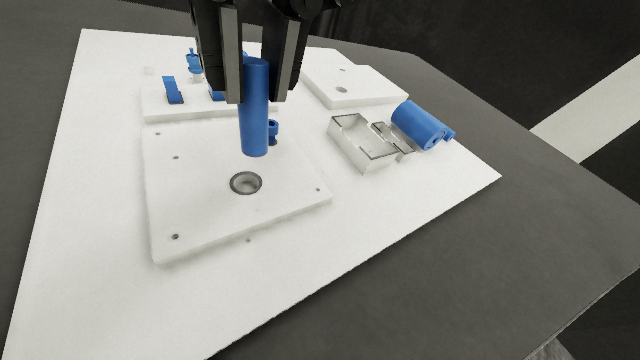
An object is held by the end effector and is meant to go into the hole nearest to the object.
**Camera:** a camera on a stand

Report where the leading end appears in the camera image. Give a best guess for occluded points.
(254, 150)
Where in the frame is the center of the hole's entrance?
(246, 182)
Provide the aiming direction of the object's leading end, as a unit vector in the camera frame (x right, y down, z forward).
[-0.19, 0.74, 0.64]
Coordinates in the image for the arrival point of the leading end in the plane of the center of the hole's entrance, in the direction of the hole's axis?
(255, 177)
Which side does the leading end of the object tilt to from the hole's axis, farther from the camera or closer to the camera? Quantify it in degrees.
8° closer
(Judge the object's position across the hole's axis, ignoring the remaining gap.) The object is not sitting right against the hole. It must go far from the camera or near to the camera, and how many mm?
Near to the camera, by 4.8 mm.
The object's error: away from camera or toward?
Away from the camera.
